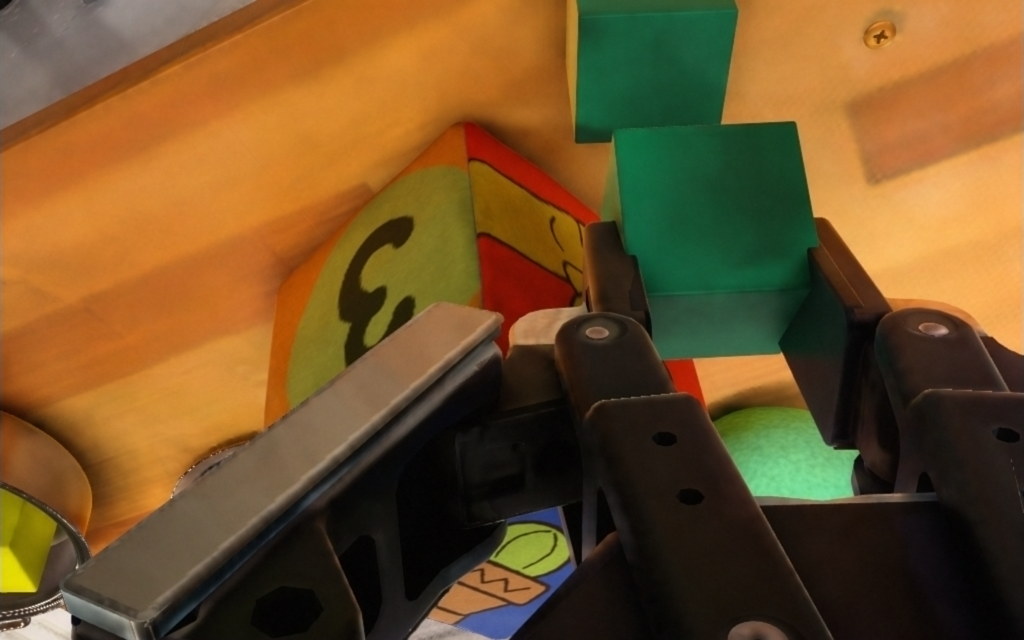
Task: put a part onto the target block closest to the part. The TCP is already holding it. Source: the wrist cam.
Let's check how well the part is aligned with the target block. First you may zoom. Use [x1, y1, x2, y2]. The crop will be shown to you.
[494, 0, 1024, 530]
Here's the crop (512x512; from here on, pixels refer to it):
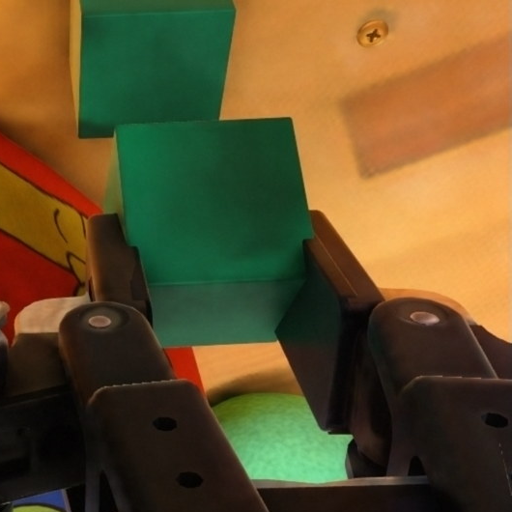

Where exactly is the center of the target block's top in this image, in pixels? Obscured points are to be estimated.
[153, 78]

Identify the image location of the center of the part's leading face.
[190, 165]

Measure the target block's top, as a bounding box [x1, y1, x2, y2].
[77, 8, 238, 141]

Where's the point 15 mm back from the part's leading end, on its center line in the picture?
[200, 240]

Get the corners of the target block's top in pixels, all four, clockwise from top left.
[80, 14], [238, 8], [218, 135], [77, 141]

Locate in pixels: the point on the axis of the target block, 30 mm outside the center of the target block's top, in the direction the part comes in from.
[174, 176]

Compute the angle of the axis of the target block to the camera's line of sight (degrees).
35

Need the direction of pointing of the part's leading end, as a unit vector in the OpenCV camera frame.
[-0.05, -0.93, 0.38]

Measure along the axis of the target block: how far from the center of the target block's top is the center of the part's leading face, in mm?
28 mm

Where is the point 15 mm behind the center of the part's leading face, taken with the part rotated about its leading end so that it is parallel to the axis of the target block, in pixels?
[203, 222]

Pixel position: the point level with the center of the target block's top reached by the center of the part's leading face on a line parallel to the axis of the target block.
[168, 73]

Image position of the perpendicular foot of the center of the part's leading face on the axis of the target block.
[172, 169]

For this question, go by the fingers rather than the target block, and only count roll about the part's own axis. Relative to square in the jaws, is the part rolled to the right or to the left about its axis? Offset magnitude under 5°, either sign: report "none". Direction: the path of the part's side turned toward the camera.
none

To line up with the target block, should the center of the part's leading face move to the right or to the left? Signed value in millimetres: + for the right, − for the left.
-3

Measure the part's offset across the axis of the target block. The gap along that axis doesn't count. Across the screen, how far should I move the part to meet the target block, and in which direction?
3 mm to the left

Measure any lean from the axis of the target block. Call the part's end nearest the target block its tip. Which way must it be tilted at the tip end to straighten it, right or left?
left

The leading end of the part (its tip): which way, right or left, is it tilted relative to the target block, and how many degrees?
Right, 5°

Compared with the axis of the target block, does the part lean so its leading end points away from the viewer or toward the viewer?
toward

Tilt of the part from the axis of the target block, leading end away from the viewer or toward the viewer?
toward

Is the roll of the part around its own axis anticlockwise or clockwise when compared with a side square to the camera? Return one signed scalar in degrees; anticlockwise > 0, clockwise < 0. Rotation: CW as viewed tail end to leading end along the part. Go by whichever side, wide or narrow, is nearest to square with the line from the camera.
-12
